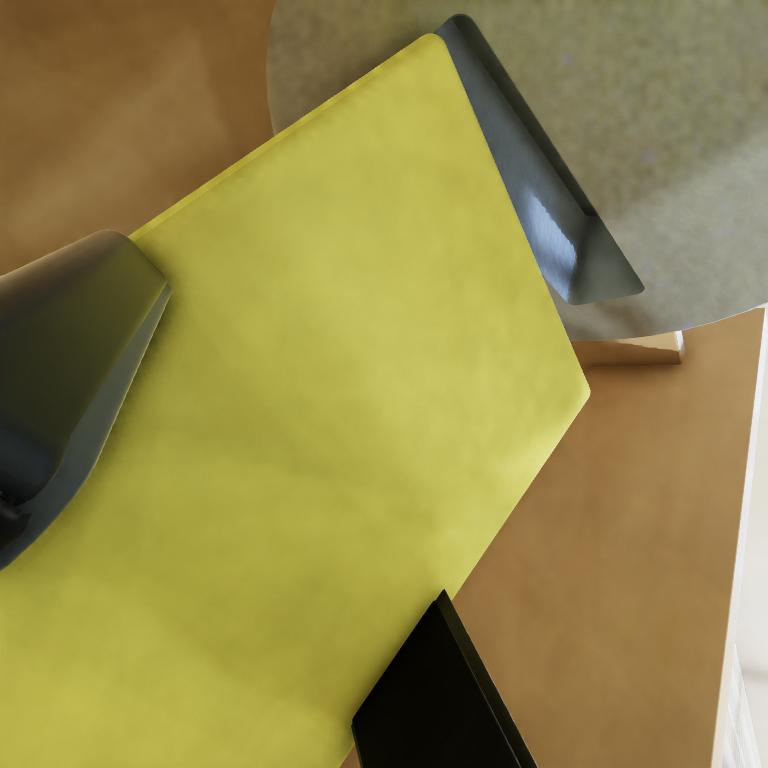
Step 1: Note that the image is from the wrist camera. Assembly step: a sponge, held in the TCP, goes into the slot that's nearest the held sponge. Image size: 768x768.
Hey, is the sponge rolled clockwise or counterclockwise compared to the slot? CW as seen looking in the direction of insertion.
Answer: clockwise
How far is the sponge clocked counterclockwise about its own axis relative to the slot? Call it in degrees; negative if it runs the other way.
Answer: -2
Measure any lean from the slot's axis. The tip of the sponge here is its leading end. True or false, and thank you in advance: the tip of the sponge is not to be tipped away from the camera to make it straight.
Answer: True
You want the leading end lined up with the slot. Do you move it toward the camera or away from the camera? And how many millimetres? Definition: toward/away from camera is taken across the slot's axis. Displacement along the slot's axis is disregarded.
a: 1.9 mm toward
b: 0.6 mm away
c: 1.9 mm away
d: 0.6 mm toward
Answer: c
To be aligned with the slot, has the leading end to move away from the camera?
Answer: yes
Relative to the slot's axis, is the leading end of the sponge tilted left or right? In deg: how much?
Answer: right, 21 deg
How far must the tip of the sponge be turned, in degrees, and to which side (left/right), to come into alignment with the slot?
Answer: 21 degrees, left
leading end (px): (497, 253)
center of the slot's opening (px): (533, 203)
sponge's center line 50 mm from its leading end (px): (315, 451)
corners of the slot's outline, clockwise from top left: (376, 83), (463, 6), (650, 291), (570, 306)
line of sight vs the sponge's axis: 49 deg
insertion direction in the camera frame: [0.30, -0.90, 0.31]
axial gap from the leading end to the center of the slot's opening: 15.1 mm
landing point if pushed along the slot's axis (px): (513, 192)
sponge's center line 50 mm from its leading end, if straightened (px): (425, 517)
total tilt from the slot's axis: 23 deg
